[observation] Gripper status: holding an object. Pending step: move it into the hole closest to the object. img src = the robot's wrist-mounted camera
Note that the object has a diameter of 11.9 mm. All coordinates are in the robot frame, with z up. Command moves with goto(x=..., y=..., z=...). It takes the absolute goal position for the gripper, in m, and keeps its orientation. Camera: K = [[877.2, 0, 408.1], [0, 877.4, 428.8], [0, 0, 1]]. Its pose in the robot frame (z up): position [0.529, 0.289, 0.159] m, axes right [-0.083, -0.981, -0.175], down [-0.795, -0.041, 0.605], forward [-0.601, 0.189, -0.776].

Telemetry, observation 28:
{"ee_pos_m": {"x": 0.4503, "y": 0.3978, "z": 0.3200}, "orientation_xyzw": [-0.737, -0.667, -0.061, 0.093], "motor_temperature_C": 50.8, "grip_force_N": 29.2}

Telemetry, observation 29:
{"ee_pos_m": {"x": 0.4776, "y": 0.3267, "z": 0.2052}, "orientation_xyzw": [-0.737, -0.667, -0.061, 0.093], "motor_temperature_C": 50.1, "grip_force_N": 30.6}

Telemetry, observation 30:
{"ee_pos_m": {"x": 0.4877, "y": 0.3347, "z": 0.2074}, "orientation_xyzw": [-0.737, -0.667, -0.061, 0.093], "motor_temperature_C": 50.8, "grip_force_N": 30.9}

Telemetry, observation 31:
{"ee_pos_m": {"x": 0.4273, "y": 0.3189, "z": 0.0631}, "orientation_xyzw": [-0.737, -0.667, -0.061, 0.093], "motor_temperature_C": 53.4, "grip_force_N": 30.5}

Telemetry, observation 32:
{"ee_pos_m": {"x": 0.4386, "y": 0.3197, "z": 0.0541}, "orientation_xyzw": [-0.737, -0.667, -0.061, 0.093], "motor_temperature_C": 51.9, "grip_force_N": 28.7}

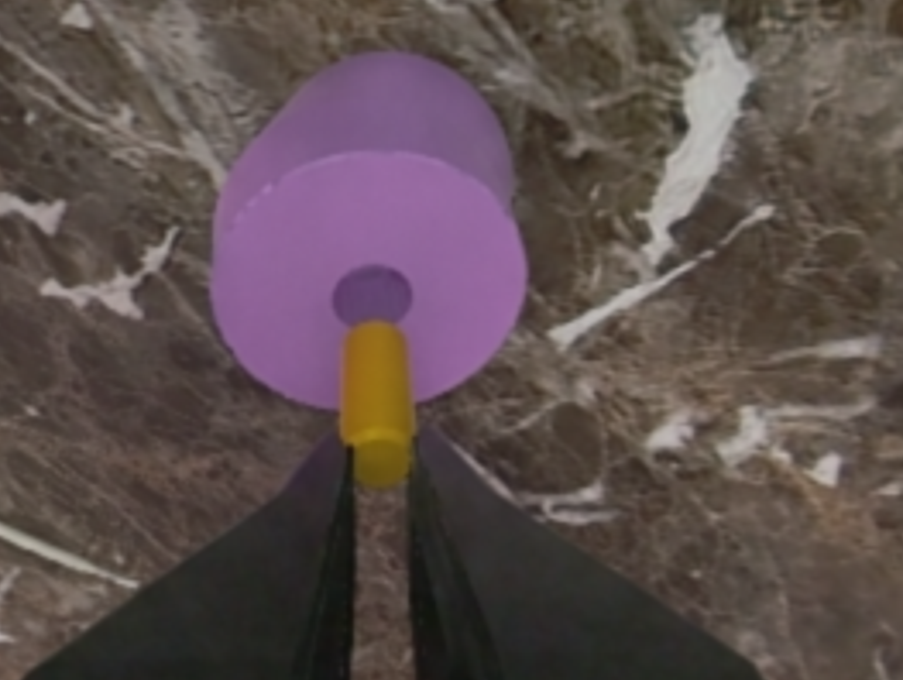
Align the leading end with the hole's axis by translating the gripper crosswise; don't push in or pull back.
goto(x=0.4427, y=0.3188, z=0.0545)
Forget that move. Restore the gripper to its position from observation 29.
goto(x=0.4776, y=0.3267, z=0.2052)
